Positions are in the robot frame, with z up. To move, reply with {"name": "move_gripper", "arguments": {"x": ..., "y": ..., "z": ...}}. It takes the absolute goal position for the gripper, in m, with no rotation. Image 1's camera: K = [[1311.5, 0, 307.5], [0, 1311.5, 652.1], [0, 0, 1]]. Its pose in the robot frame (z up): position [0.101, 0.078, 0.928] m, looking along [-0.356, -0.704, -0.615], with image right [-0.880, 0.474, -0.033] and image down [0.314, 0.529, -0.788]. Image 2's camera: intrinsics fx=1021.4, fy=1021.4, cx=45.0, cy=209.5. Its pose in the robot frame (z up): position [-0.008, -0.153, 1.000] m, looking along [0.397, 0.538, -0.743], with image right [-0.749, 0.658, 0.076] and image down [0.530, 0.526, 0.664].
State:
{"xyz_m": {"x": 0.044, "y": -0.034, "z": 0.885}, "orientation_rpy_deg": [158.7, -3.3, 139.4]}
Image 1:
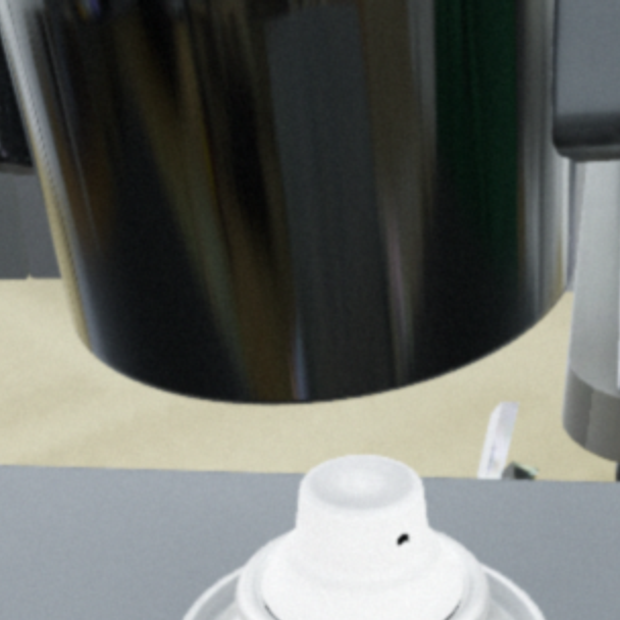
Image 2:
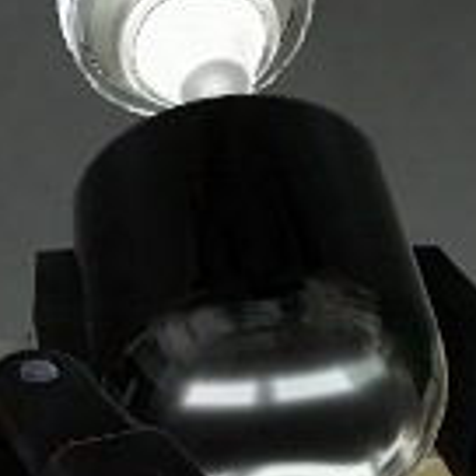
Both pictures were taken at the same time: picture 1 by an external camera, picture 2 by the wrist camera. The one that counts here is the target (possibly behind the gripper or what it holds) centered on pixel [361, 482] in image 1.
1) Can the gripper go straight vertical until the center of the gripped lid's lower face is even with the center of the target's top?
{"name": "move_gripper", "arguments": {"x": 0.044, "y": -0.034, "z": 0.857}}
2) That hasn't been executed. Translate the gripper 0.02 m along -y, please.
{"name": "move_gripper", "arguments": {"x": 0.044, "y": -0.054, "z": 0.885}}
